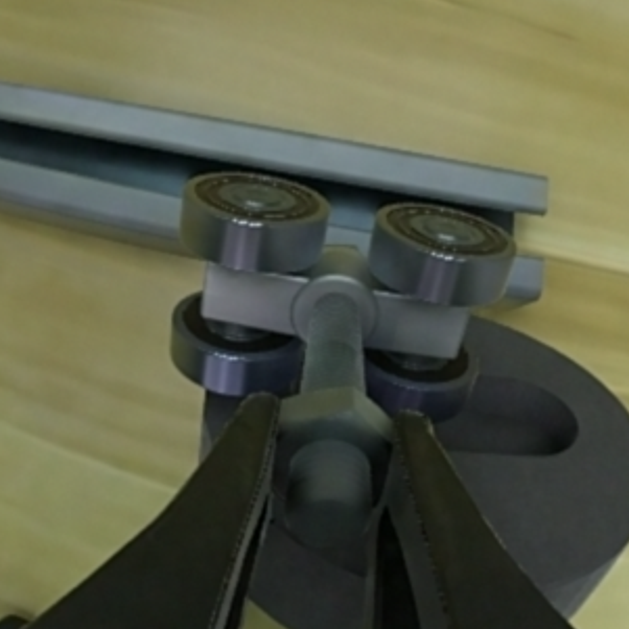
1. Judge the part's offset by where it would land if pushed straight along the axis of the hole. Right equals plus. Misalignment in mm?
-34 mm
